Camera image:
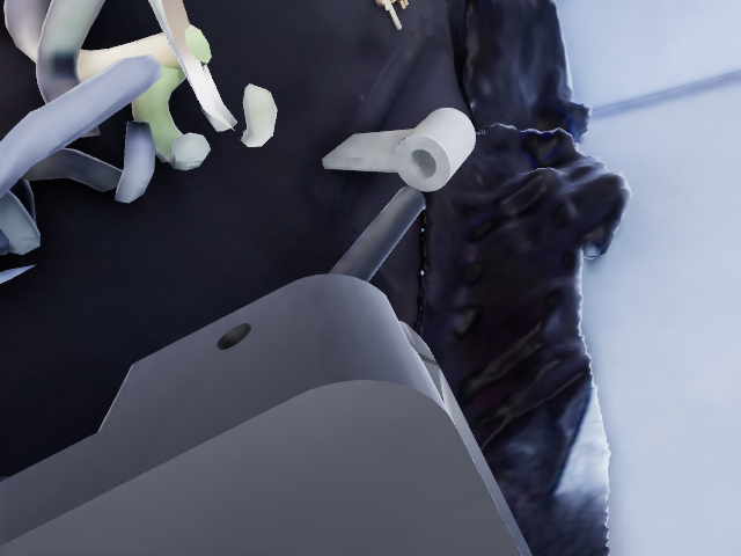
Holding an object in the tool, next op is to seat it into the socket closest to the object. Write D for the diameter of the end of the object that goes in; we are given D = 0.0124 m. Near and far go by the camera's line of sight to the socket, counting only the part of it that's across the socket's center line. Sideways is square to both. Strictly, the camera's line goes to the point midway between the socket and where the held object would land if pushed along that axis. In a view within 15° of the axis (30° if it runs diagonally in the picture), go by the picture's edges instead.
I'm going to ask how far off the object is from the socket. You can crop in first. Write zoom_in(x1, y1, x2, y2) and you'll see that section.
zoom_in(330, 130, 480, 280)
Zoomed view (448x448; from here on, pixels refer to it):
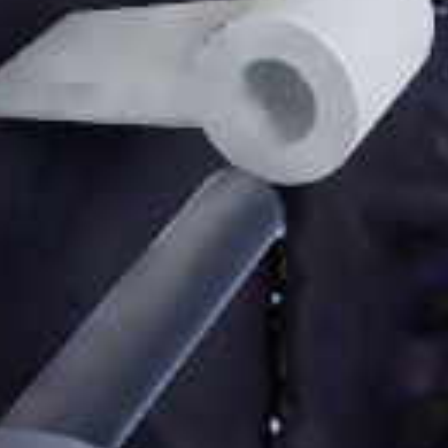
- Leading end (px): (242, 207)
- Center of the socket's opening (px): (273, 103)
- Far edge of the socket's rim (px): (247, 132)
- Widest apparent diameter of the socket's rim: 93 px
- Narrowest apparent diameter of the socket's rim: 78 px
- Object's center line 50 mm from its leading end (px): (66, 425)
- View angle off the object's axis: 39 degrees
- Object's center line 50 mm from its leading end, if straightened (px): (59, 418)
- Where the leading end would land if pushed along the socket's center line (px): (281, 163)
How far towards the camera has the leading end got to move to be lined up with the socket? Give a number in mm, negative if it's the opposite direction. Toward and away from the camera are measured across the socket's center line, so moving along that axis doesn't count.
6.5
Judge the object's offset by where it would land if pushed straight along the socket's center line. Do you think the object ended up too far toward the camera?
No
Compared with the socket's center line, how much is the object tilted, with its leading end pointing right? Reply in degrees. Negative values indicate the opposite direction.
-1
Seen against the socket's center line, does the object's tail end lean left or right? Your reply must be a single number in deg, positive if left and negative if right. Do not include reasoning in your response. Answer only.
-1
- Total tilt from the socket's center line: 1 degree
